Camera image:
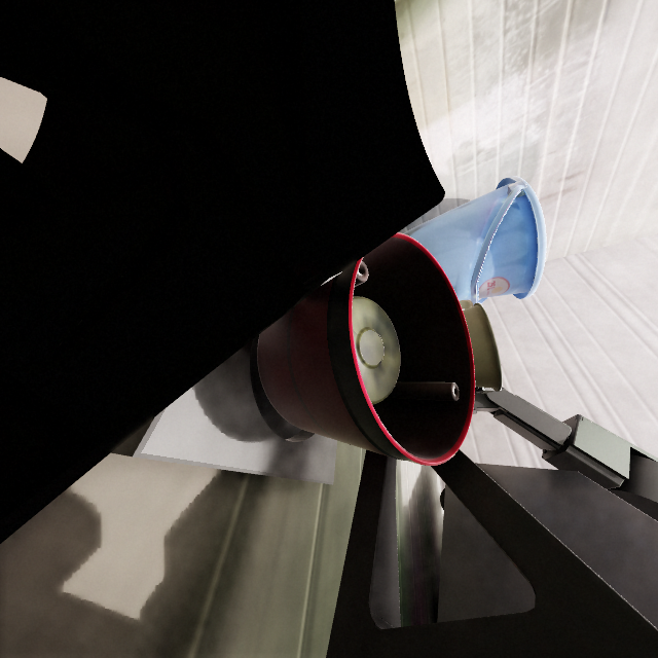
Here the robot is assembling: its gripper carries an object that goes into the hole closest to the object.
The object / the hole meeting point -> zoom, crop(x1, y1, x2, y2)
crop(180, 210, 490, 520)
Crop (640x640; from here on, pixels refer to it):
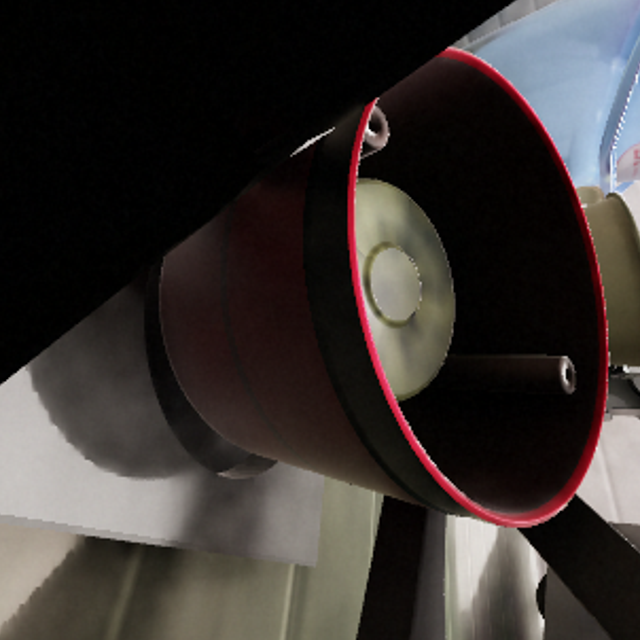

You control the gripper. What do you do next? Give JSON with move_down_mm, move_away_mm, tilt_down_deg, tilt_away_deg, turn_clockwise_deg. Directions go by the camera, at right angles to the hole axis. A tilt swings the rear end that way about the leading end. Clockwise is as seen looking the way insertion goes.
{"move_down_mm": 3.8, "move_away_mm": 1.2, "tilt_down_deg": 0, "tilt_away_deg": 23, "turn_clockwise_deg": 0}
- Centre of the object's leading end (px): (298, 299)
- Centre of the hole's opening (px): (254, 322)
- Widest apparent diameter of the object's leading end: 295 px
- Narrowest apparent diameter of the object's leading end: 236 px
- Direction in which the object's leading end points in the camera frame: [-0.62, 0.19, 0.76]
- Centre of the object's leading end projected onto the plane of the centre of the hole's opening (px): (249, 306)
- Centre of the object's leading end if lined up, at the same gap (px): (303, 315)
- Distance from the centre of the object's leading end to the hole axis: 3.9 mm
